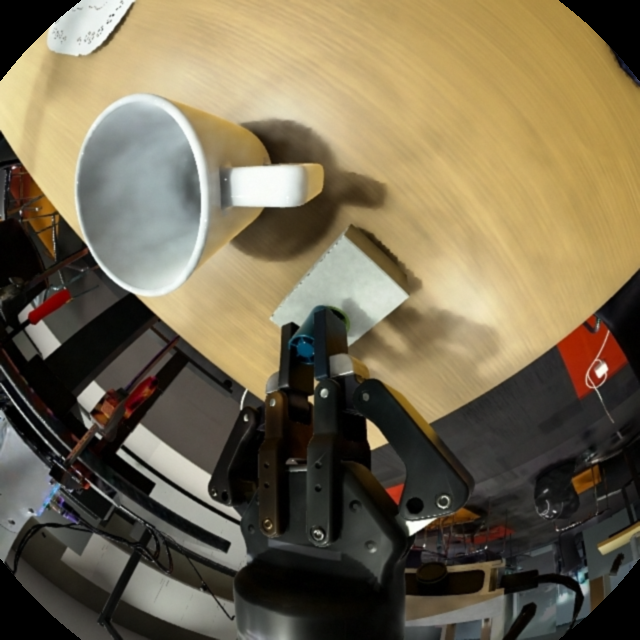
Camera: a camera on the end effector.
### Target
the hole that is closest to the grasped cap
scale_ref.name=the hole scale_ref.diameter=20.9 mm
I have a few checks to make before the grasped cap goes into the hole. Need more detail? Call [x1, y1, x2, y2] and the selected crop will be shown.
[270, 270, 370, 370]
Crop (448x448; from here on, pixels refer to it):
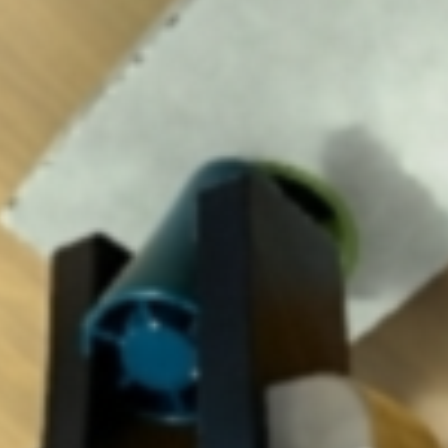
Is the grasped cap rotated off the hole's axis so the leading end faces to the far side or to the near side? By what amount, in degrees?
0 degrees
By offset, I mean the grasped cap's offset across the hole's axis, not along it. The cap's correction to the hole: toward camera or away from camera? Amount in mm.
Away from camera, 5.2 mm.
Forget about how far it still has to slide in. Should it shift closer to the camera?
No
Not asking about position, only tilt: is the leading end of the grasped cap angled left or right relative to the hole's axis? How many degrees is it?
1 degree right
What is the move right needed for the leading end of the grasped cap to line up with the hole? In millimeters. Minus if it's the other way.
6.4
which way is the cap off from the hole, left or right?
left
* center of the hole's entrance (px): (270, 239)
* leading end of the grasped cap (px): (234, 202)
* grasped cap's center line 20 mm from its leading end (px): (195, 284)
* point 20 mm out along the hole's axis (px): (239, 324)
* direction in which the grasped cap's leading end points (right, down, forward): [0.24, -0.51, 0.82]
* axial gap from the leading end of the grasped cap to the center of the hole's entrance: 2.5 mm
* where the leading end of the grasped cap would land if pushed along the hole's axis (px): (238, 192)
